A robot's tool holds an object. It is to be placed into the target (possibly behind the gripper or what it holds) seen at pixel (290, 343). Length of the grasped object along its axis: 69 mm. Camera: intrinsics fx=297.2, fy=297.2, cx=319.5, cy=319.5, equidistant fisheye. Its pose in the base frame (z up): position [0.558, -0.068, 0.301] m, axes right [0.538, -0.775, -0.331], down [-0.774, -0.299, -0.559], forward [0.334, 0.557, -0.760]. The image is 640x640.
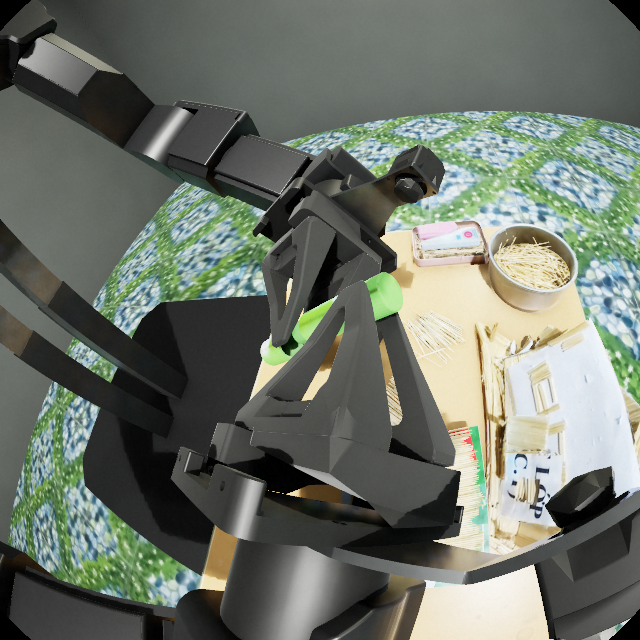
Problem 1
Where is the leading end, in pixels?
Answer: (301, 332)

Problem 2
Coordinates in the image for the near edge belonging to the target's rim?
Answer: (281, 348)

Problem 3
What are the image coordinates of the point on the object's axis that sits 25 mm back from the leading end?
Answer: (328, 320)

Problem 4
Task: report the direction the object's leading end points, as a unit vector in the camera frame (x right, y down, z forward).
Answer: [-0.63, 0.30, 0.72]

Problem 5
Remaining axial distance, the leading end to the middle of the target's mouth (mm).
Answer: 12.1 mm

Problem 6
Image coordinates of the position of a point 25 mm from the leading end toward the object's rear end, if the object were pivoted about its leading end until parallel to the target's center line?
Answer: (327, 319)

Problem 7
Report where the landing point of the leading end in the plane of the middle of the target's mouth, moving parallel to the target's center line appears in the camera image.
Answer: (291, 337)

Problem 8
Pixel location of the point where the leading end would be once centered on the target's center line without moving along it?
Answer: (301, 339)

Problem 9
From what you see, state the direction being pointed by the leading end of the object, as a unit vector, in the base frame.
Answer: [-0.33, 0.80, -0.51]

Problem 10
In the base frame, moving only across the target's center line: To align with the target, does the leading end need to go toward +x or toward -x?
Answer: -x

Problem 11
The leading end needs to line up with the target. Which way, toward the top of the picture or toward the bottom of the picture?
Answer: down

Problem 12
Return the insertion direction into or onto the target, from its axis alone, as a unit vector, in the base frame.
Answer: [-0.32, 0.79, -0.53]

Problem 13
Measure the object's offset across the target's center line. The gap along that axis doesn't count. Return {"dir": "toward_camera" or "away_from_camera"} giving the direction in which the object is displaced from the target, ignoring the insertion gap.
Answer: {"dir": "away_from_camera"}

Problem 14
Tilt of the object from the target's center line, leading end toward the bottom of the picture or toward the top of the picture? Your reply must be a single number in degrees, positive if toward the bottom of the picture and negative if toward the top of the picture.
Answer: -0.9

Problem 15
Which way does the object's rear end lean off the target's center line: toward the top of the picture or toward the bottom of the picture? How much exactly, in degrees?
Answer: down, 0.9°
